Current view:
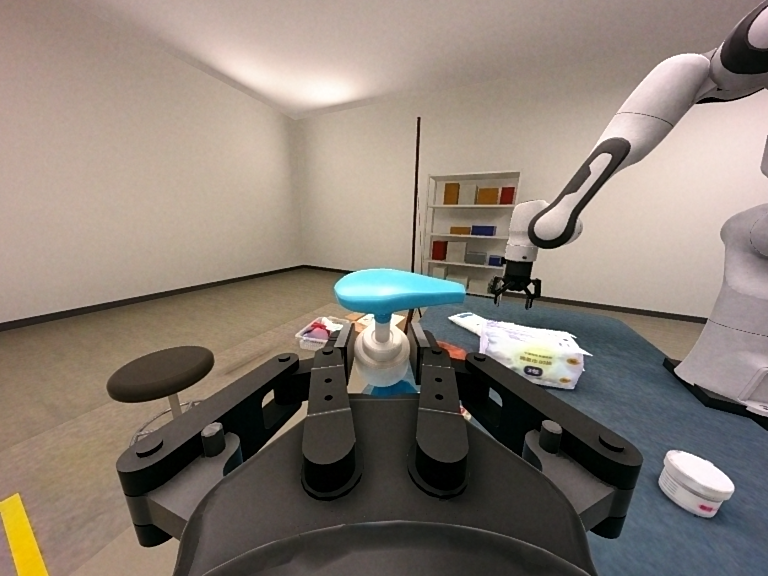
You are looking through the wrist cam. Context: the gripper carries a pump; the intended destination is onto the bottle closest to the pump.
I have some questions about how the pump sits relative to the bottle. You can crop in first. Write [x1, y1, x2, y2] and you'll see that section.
[280, 140, 550, 410]
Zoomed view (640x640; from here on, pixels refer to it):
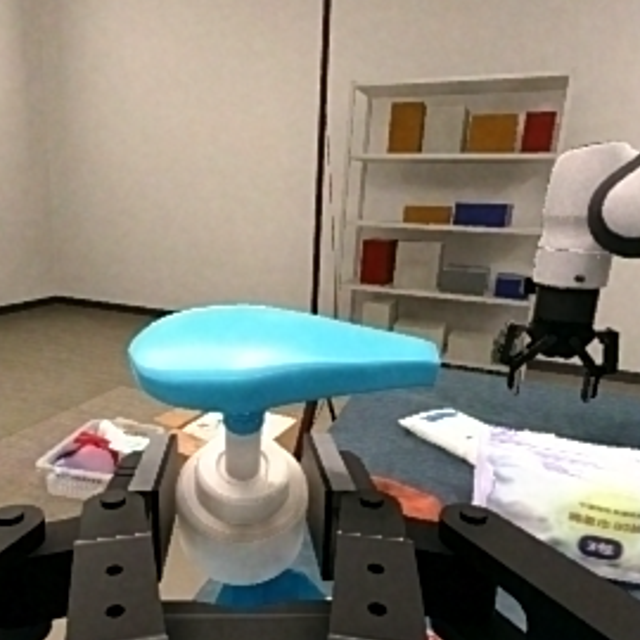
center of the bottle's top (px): (271, 599)
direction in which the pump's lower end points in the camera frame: [-0.02, 0.77, 0.64]
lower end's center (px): (241, 525)
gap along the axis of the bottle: 13.4 mm
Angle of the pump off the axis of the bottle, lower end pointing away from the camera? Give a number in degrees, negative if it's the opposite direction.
24
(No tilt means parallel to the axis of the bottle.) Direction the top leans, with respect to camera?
Toward the camera.
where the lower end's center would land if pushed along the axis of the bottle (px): (240, 565)
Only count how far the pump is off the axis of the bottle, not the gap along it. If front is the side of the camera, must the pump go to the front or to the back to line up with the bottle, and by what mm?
To the front, 13.3 mm.
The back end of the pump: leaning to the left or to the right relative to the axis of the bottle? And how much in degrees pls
0°
